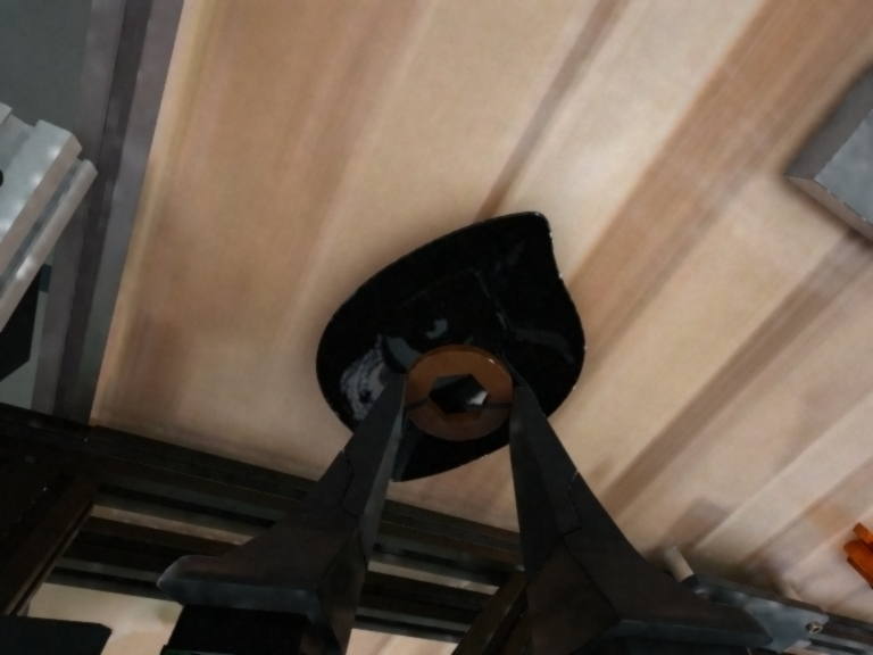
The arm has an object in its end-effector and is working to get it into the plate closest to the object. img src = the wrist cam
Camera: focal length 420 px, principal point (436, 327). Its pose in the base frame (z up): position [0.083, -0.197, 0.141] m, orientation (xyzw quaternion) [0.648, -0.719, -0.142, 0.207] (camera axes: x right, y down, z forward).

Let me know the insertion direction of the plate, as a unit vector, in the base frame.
[0.00, 0.00, -1.00]
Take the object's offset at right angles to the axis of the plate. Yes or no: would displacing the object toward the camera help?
Yes
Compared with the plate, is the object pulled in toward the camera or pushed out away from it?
Pushed out
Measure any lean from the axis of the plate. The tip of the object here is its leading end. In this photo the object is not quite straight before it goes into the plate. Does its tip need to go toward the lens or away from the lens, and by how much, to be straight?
Toward the lens, 2°
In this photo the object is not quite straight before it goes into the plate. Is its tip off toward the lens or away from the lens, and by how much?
Away from the lens, 2°
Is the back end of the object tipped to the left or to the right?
left
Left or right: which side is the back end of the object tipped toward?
Left
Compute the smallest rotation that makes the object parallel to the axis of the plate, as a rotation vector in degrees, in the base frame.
[9, -1, 0]
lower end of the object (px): (457, 390)
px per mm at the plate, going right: 2.9
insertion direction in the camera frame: [-0.11, -0.47, 0.87]
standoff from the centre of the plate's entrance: 3.4 mm
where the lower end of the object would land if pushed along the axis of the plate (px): (456, 384)
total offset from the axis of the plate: 6.9 mm
